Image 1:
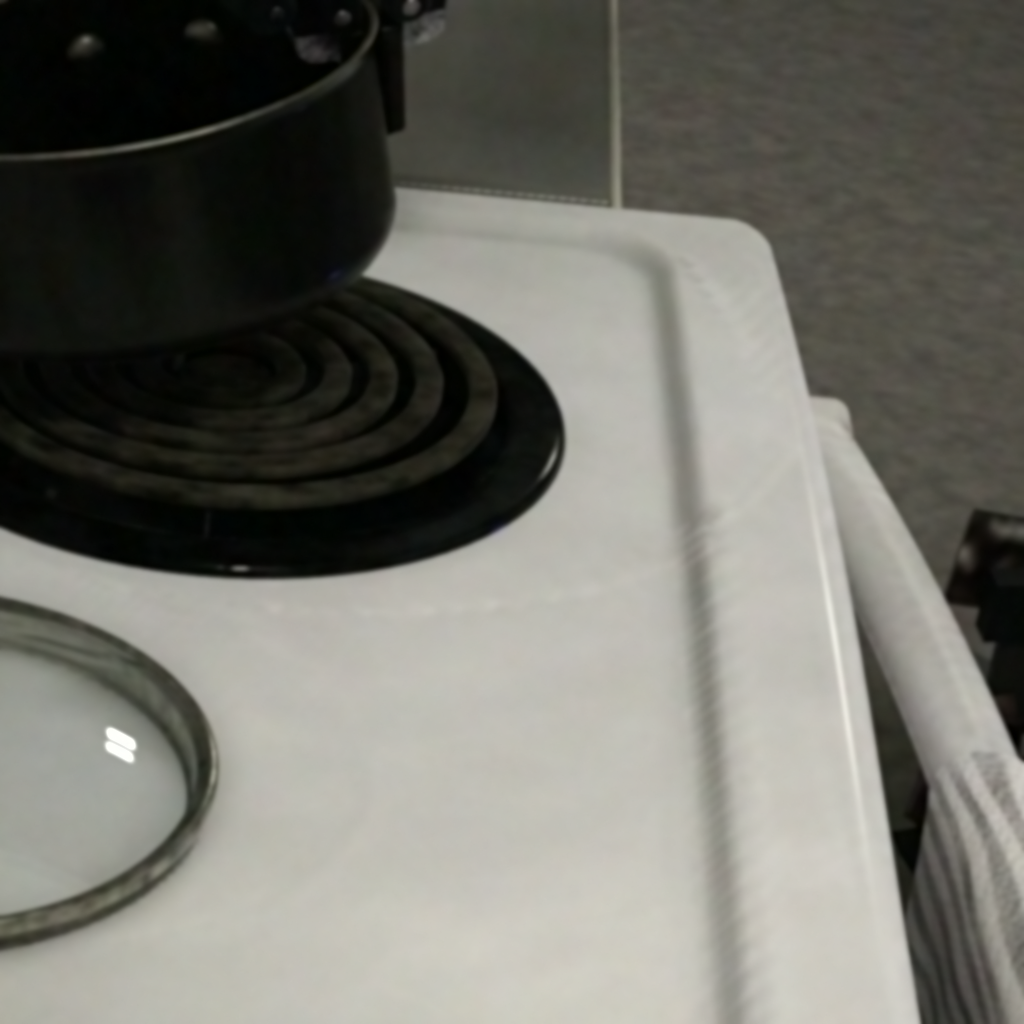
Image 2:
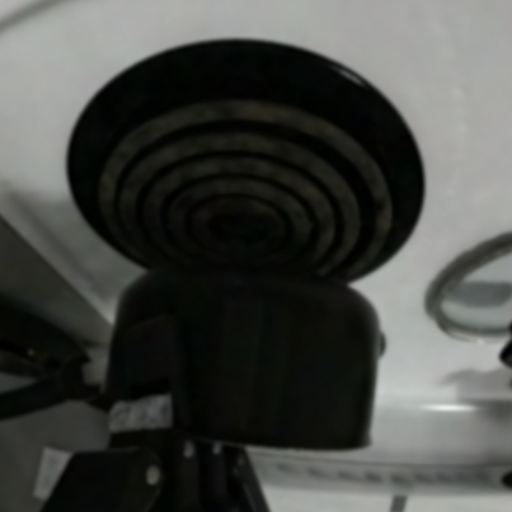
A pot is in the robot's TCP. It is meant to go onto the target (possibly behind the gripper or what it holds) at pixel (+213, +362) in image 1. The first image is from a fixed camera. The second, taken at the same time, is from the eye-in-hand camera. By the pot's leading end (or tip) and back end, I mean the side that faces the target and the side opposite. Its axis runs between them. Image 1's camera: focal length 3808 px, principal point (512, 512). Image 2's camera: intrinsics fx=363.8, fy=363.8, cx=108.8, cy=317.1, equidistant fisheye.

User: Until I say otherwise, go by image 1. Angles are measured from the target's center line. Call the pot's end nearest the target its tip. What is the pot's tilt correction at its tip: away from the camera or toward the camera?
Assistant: The tip needs 2° away from the camera.
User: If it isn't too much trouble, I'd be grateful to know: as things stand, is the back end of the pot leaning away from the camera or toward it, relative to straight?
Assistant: Away
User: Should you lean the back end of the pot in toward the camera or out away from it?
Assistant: toward
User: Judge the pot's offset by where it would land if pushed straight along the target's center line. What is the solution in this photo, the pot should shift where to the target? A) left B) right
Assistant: B
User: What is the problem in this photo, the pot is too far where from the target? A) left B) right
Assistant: A
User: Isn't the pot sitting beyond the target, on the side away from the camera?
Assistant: No
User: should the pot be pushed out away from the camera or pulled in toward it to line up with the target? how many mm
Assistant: pushed out away from the camera, 3.9 mm
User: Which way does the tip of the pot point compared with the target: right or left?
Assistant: Right
